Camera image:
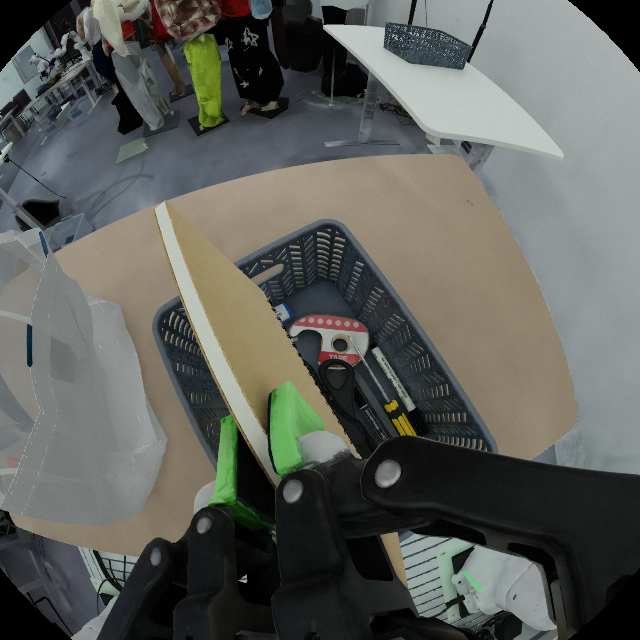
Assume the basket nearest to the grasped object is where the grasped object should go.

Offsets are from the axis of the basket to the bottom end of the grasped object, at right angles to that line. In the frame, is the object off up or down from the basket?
down

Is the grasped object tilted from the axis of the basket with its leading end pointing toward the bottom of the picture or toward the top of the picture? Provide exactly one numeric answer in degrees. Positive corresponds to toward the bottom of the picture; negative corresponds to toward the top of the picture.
-5.2

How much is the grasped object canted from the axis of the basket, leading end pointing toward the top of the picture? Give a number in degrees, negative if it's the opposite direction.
5.2

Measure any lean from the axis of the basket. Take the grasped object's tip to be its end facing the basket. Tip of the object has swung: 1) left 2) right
2

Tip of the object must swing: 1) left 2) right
1
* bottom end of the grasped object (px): (321, 400)
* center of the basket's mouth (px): (320, 398)
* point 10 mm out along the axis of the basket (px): (320, 398)
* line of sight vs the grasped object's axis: 9.3 deg
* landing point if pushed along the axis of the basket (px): (321, 400)
